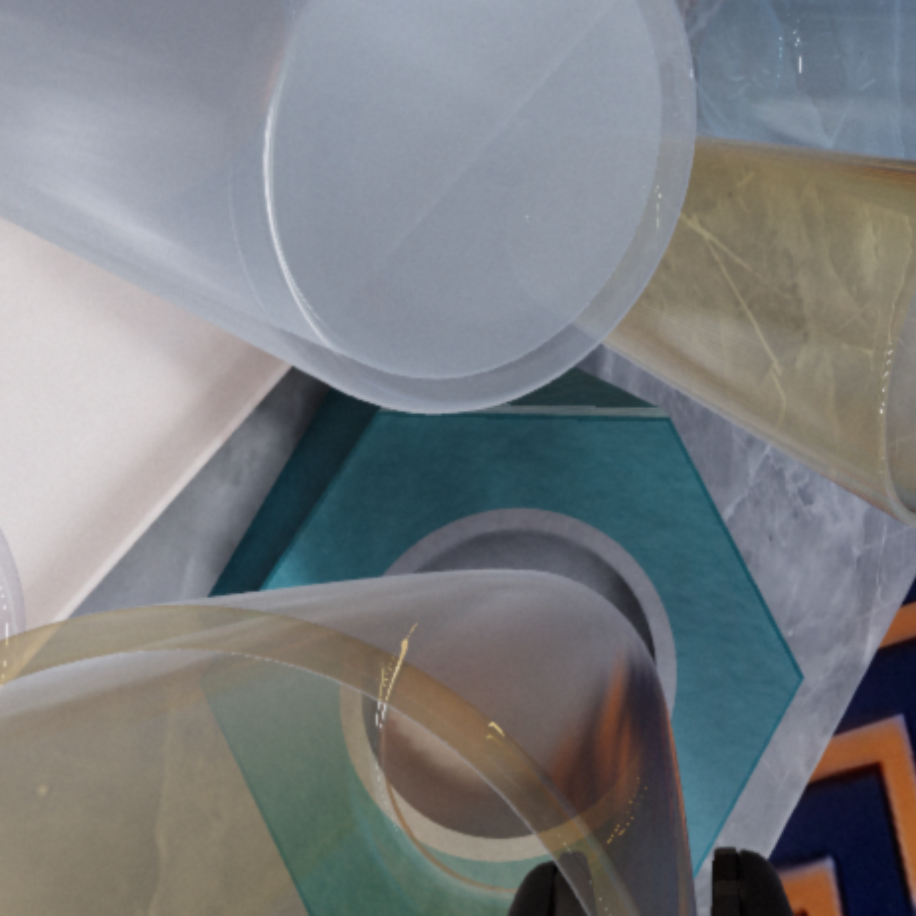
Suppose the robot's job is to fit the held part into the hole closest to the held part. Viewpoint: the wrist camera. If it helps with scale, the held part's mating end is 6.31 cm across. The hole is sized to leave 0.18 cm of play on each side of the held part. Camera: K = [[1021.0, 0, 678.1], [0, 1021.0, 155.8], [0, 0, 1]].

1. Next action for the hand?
Tilt the held part's back end 11° to the right and 7° further from the camera, pivoting on its leading end. Shift the held part 3 mm to the left and 2 mm further from the camera. Then guide it straight in.
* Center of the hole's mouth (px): (511, 680)
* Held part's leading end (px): (518, 730)
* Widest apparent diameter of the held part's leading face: 336 px
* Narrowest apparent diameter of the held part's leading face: 296 px
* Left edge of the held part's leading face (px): (371, 718)
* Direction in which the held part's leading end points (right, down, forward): [0.05, 0.27, 0.96]
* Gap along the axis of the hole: 33 mm
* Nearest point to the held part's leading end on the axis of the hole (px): (504, 742)
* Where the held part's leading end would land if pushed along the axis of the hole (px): (523, 670)
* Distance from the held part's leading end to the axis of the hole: 3 mm
